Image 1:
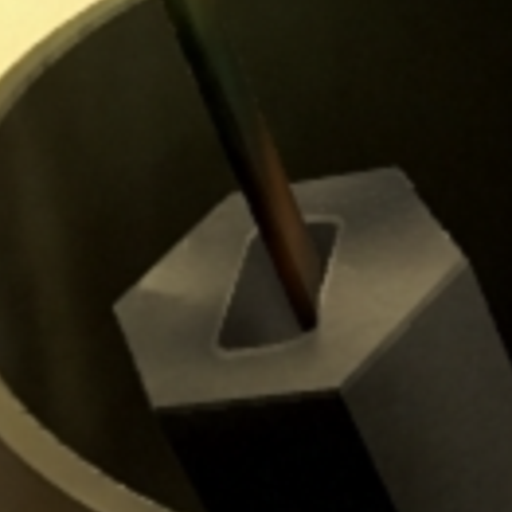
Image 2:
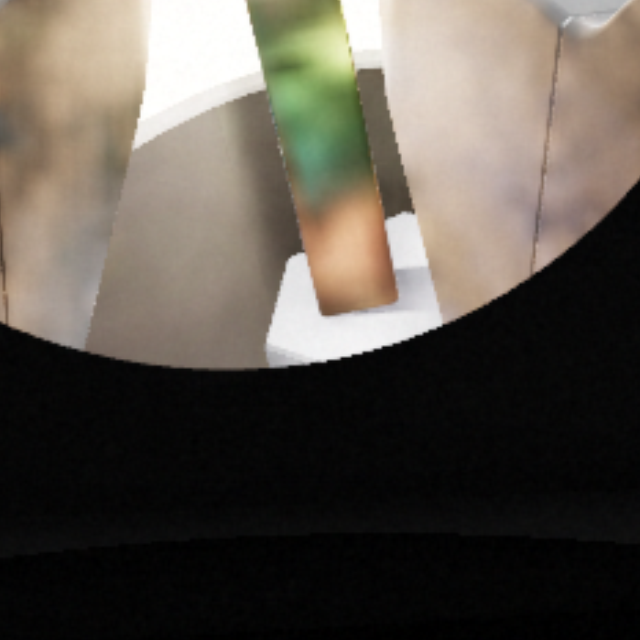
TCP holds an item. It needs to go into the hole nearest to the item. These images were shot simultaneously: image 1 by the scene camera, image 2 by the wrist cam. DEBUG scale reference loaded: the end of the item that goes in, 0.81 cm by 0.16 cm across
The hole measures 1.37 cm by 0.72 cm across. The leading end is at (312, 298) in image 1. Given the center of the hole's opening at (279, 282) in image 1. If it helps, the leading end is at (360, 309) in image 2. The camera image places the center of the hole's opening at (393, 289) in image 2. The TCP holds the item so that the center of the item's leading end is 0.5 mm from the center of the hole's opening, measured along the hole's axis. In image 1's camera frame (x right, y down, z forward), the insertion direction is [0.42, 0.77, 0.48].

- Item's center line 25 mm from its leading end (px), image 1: (195, 8)
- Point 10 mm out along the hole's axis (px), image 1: (228, 176)
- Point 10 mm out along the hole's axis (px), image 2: (378, 207)
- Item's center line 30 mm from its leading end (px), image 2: (303, 50)
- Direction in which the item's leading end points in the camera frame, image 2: [0.13, 0.86, 0.49]
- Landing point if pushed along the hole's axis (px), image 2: (361, 313)
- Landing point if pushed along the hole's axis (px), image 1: (314, 303)

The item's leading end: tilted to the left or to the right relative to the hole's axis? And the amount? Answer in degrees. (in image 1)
Left, 2.6°

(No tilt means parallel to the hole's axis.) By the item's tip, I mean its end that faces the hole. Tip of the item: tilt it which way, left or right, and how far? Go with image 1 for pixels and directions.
2.6° to the right

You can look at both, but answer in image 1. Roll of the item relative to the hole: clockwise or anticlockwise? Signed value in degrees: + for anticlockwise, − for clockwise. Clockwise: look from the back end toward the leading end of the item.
+10.4

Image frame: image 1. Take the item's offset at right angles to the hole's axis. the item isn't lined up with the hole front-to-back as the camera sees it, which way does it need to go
back, away from the camera

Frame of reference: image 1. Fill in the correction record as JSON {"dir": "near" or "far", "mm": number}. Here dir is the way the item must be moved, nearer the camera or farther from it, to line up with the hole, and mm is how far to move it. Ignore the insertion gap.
{"dir": "far", "mm": 4.1}
